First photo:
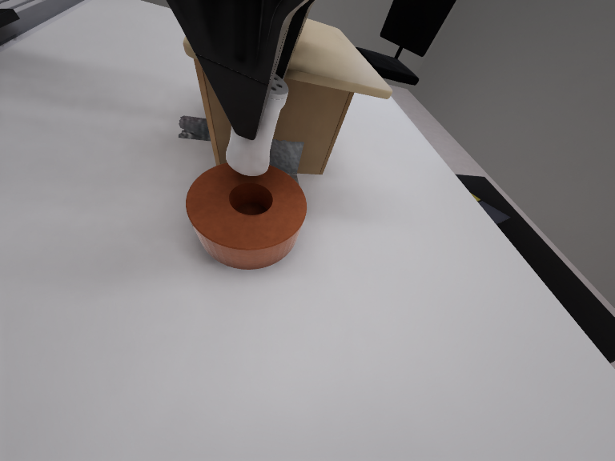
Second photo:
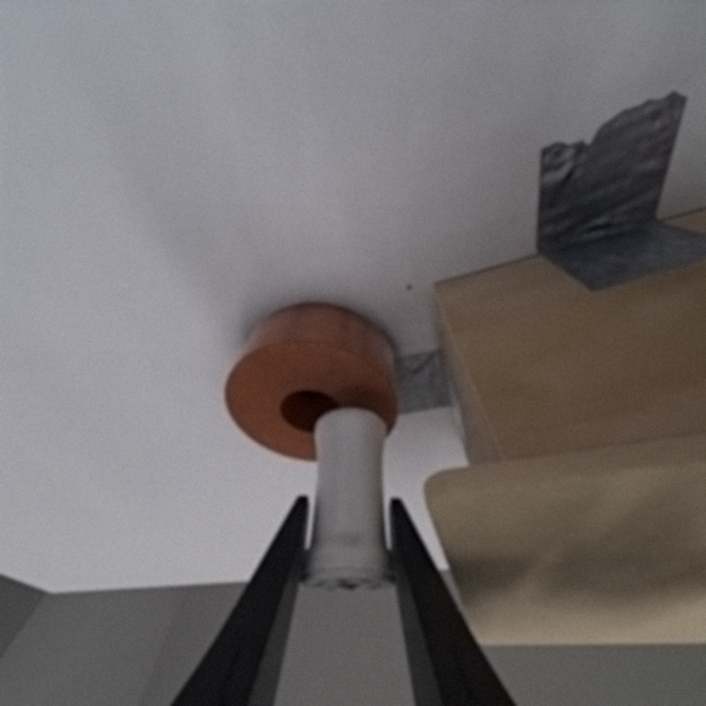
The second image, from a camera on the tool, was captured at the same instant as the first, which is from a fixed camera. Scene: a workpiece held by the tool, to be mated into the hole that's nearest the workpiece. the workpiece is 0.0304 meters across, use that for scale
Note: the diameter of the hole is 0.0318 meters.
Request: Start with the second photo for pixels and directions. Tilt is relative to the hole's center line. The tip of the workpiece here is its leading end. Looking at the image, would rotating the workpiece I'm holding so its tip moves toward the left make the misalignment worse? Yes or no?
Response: Yes
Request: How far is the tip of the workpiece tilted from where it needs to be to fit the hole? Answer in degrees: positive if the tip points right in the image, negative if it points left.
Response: -3°
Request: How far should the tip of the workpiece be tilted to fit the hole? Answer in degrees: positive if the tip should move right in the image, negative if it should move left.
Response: +3°
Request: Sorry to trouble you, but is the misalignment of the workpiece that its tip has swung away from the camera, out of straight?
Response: No
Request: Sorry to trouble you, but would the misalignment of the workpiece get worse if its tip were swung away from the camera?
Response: No
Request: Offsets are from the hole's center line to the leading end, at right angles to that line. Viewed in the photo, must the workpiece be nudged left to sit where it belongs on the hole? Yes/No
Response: Yes
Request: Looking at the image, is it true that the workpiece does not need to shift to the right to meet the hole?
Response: Yes
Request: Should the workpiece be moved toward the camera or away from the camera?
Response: away from the camera
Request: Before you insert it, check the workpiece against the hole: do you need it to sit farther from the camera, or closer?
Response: Farther
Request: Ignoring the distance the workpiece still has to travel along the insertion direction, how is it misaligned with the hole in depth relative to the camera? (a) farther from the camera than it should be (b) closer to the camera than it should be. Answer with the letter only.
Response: b
